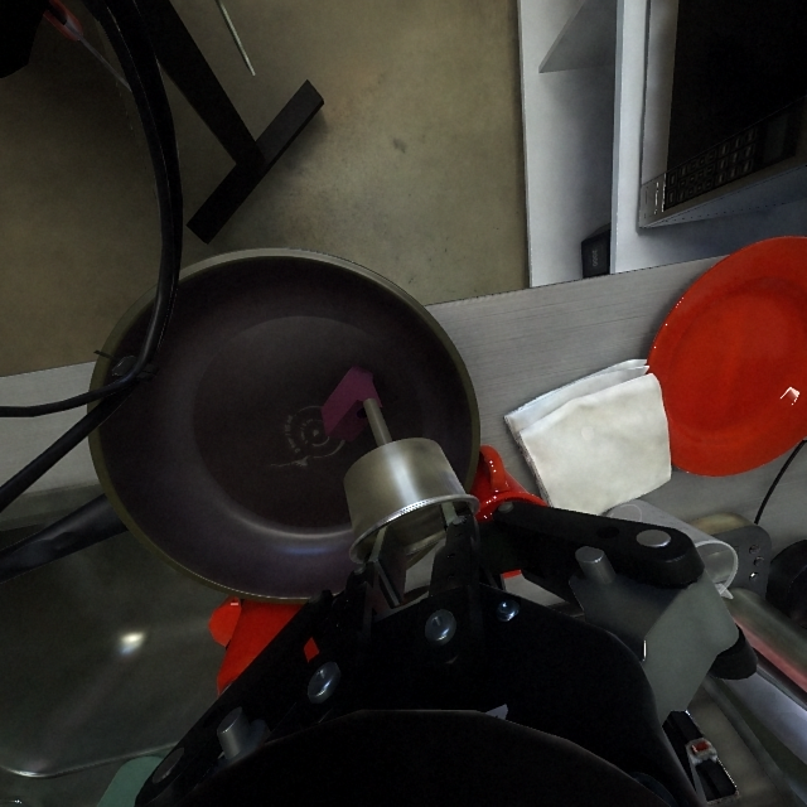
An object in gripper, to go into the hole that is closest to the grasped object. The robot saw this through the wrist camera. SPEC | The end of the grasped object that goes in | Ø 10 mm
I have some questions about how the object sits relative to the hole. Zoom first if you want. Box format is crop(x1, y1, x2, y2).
crop(280, 340, 410, 470)
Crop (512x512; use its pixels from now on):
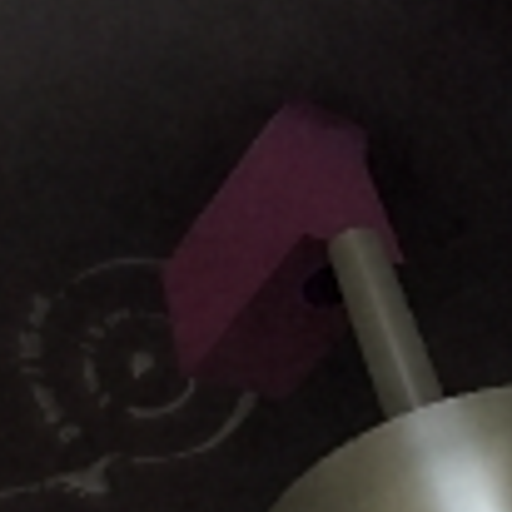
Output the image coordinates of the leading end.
[355, 247]
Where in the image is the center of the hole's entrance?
[332, 285]
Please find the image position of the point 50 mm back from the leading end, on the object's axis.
[439, 476]
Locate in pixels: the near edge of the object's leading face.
[349, 229]
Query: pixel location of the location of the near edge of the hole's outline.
[325, 266]
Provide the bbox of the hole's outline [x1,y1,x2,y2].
[301, 263, 362, 307]
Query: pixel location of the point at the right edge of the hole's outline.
[362, 275]
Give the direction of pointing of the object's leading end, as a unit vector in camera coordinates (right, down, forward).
[-0.34, -0.70, 0.63]
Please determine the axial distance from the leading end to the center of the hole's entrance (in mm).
1 mm
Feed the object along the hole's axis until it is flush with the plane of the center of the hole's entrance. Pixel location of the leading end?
[354, 244]
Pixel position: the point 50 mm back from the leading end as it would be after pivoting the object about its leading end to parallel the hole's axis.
[438, 474]
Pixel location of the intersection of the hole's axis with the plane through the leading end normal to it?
[333, 288]
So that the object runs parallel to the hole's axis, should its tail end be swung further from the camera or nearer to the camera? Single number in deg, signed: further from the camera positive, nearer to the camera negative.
-1
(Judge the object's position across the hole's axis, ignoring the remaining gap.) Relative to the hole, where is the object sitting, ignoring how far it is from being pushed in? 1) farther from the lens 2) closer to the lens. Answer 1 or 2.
2
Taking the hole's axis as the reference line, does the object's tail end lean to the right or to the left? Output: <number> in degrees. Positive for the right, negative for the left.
0
